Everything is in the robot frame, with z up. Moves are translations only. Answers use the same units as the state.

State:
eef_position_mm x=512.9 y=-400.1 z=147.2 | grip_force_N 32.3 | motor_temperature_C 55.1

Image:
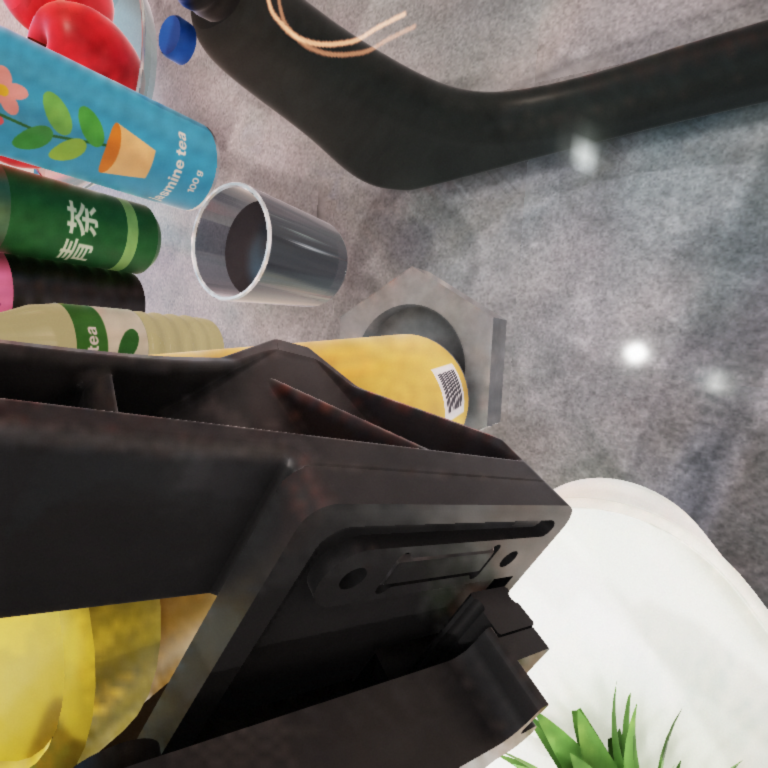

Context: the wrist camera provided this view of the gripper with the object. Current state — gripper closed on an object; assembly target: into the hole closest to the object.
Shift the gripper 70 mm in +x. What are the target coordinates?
x=582.9 y=-400.1 z=147.2
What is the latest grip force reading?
32.3 N
